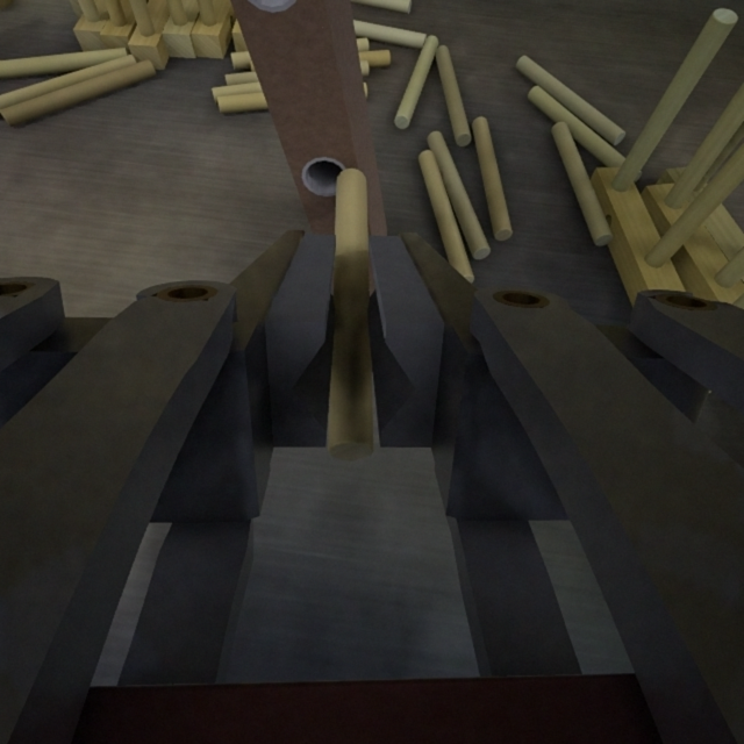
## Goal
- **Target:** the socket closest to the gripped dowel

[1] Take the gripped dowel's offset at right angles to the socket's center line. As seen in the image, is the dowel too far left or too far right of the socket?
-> Too far right
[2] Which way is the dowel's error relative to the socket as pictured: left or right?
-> Right
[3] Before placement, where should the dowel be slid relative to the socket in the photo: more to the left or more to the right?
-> It should be slid more to the left.
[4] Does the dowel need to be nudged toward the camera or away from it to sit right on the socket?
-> Away from it
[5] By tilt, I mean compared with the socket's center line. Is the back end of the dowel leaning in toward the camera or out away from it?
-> toward
